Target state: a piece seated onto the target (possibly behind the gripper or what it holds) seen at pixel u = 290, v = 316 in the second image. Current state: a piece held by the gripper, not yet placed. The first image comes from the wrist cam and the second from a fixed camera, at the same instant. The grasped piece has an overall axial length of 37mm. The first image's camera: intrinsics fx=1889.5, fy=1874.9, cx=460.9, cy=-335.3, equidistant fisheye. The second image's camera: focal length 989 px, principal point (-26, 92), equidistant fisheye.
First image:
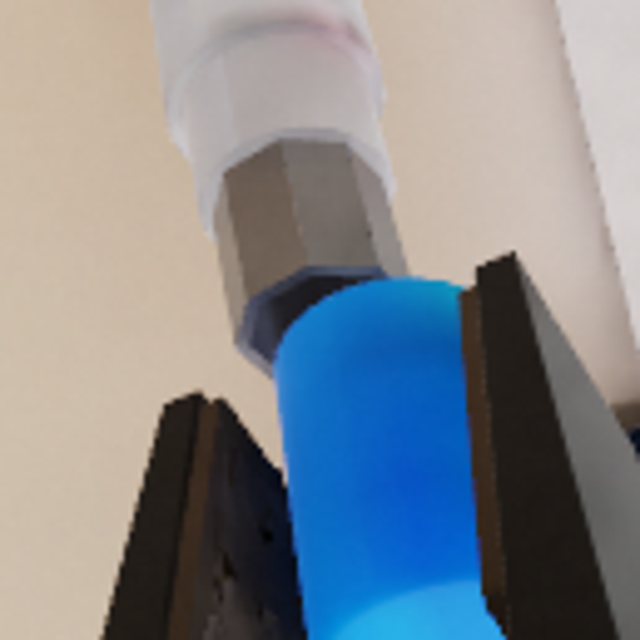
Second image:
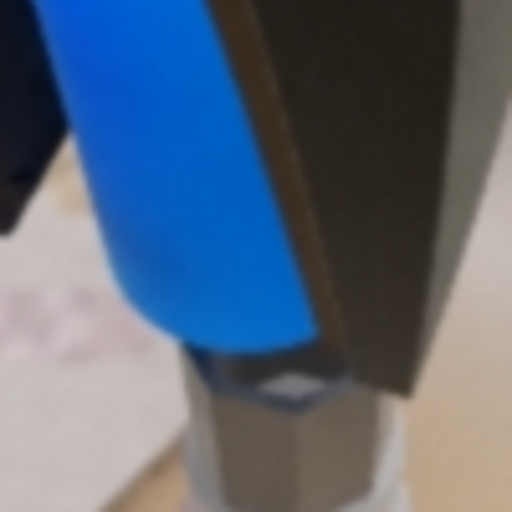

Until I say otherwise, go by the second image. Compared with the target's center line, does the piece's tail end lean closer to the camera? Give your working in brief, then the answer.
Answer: Leading end at (252, 228)
10 mm back along its center line: (243, 143)
If it were straight, that would be at (242, 136)
The difference has a component of 6.6 px closer to the camera
At about 8.88 px/mm, that's 6.6 / 8.88 = 0.7 mm
Its tail end leans asin(0.7 / 10) = 4° that way, so its leading end points farther from the camera
Answer: yes

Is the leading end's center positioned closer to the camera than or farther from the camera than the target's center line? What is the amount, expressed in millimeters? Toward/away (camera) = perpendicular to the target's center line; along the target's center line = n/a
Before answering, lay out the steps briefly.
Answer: The second image: leading end at (252, 228), target at (290, 316)
The first image: leading end at (394, 361), target at (326, 327)
Let g be the gap along the axis, d the offset away from the second image's camera, and s the offset to the right in the second image
s ≈ -2.6 mm
In the second image it looks 7.3 mm out along the axis: 0.62 g + 0.78 d + 0.02 s = 7.3
In the first image it looks 5.7 mm across the axis (right is positive): 0.73 d - 0.69 s = 5.7
Solving: g = 5.1 mm, d = 5.4 mm
Answer: 5.4 mm farther
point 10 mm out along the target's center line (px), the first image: (344, 400)
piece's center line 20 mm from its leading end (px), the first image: (424, 511)
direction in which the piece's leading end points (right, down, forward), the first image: [-0.16, -0.41, 0.90]
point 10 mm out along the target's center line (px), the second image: (286, 231)
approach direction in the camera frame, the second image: [0.25, 0.78, 0.57]
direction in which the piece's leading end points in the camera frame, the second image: [0.26, 0.73, 0.63]
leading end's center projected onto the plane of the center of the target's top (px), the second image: (255, 269)
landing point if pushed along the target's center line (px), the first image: (384, 326)

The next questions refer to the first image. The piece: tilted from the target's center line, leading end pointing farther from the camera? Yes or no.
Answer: yes

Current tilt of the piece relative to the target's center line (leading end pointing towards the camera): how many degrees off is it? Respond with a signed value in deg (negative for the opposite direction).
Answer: -3

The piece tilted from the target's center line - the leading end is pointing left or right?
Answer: right

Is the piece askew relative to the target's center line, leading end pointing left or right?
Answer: right
